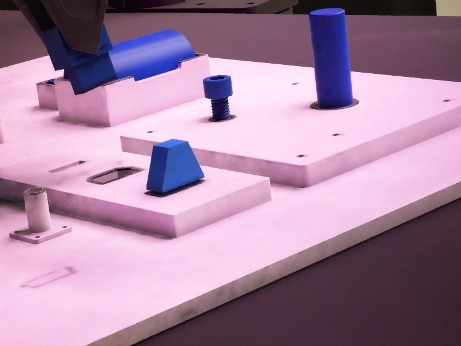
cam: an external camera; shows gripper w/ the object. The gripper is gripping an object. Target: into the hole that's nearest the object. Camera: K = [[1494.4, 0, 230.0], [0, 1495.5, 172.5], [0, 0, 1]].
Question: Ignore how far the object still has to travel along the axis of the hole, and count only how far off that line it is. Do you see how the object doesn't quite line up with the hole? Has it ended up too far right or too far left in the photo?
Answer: It's ended up too far left.

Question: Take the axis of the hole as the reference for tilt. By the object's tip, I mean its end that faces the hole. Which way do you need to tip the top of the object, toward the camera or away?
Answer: toward

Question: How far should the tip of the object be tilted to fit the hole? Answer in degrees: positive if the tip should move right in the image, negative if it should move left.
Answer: -12.2°

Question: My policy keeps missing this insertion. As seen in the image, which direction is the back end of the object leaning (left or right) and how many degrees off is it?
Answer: Left, 12.2 degrees

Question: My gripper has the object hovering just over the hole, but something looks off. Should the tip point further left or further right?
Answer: Further left.
